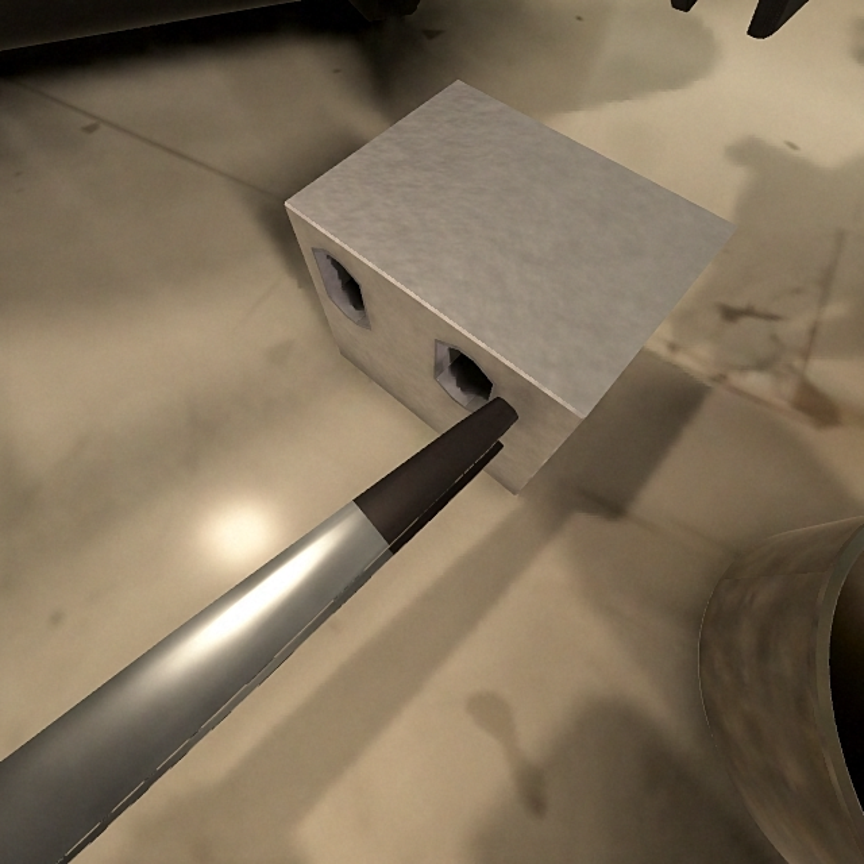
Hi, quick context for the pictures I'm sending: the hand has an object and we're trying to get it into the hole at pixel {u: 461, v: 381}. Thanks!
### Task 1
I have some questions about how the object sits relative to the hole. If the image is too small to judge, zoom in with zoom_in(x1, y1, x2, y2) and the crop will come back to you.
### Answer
zoom_in(190, 140, 710, 660)
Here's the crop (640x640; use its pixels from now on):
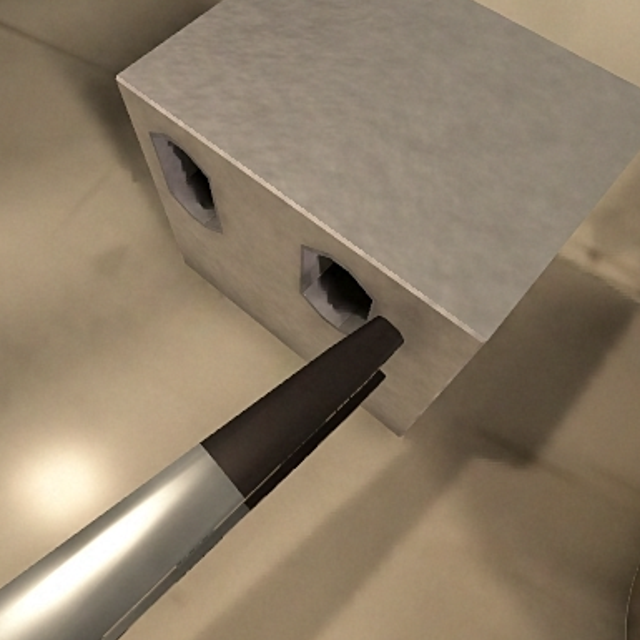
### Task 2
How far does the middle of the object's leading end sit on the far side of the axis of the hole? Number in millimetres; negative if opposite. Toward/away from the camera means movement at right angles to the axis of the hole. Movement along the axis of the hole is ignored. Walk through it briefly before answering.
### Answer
Leading end at (382, 349), hole at (334, 296)
Gap along the axis ≈ 4.0 mm
Pushed straight in, it lands at (397, 331)
Its miss has a component of 17.2 px nearer to the camera
Scale that way ≈ 2.68 px/mm
Offset = 17.2 / 2.68 = 6.4 mm
=> -6.4
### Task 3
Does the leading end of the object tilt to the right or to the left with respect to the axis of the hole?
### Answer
right
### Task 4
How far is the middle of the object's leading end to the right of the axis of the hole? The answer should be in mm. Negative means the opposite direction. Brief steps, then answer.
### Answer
Leading end at (382, 349), hole at (334, 296)
Gap along the axis ≈ 4.0 mm
Pushed straight in, it lands at (397, 331)
Its miss has a component of 70.0 px to the right
Scale that way ≈ 6.17 px/mm
Offset = 70.0 / 6.17 = 11.3 mm
=> 11.3
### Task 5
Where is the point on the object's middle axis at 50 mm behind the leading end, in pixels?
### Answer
(99, 586)
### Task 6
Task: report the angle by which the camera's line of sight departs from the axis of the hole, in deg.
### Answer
66 deg
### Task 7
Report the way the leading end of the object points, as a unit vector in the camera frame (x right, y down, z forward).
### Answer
[0.75, -0.59, 0.29]
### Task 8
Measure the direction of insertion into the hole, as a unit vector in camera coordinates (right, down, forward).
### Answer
[0.66, -0.70, 0.28]
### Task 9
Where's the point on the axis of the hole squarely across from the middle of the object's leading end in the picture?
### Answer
(318, 312)
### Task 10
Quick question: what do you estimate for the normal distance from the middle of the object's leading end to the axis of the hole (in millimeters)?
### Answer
13.0 mm
